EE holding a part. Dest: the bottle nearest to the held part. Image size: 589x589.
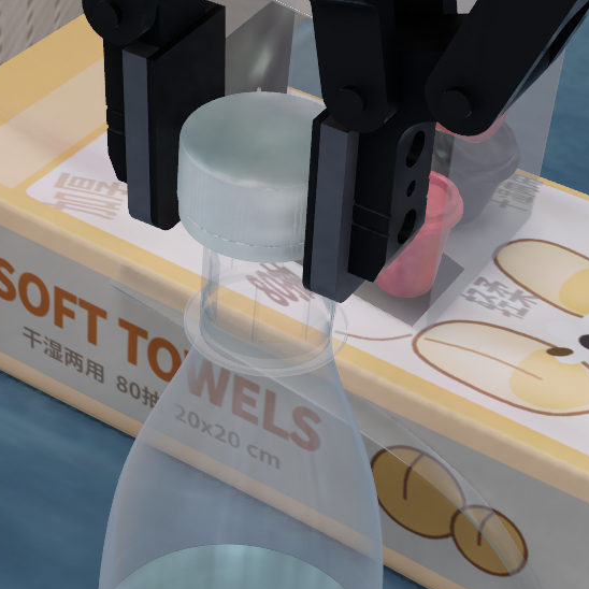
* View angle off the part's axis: 55 degrees
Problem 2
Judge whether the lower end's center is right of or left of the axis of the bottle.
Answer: Left
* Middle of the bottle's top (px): (273, 245)
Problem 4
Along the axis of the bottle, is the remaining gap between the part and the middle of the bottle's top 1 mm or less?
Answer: No
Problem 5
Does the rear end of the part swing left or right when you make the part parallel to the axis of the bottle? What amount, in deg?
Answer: 1 degree right
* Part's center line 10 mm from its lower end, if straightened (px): (267, 166)
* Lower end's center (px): (263, 213)
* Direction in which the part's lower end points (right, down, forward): [-0.05, 0.77, 0.63]
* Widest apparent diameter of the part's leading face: 169 px
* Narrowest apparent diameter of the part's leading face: 96 px
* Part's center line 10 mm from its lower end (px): (266, 167)
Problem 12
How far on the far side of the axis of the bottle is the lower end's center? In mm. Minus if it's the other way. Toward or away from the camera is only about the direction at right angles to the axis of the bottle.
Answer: -0.7
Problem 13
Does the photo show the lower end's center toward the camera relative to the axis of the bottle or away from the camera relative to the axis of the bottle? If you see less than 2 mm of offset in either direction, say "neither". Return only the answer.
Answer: neither
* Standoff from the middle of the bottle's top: 7.2 mm
